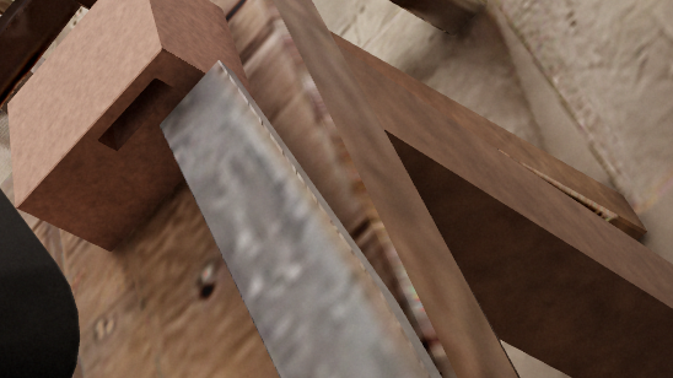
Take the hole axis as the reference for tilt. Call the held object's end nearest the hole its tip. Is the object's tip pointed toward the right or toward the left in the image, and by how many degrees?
Toward the left, 7°
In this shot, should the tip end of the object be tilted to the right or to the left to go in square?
It should be tilted to the right.
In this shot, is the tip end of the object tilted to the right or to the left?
It's tilted to the left.
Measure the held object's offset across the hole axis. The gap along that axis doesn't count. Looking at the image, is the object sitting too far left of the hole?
No
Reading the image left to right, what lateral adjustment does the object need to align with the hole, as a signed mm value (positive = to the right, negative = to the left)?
-14.4 mm
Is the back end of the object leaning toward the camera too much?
Yes
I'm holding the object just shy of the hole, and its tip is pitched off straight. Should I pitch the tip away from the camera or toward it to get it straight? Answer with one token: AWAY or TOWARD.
TOWARD
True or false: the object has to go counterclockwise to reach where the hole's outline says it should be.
True.
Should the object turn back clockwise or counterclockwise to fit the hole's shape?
counterclockwise
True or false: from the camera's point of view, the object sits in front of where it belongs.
True
